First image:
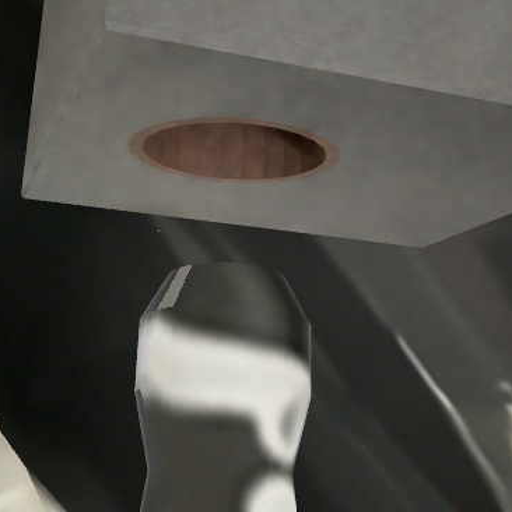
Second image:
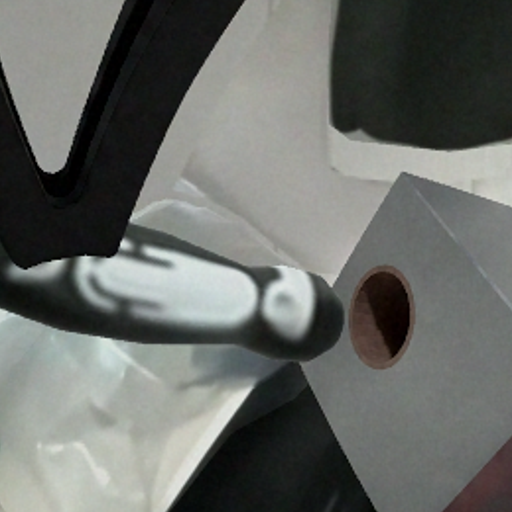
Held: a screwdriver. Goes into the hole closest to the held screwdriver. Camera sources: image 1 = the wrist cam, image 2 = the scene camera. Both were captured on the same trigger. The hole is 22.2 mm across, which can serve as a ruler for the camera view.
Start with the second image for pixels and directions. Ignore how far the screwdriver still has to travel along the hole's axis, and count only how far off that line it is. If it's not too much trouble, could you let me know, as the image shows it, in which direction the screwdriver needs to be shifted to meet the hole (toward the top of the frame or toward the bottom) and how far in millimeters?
Toward the top of the frame, 2 mm
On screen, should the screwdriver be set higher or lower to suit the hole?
higher
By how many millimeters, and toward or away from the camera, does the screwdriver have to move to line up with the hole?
1 mm toward the camera.
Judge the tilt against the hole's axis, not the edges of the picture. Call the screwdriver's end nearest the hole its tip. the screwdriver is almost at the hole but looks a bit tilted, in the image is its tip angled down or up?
its tip is angled down.
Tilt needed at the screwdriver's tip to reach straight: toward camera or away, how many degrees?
Toward, 3.2°
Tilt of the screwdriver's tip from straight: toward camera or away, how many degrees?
Away, 3.2°
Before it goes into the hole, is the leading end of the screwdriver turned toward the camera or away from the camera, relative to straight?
away
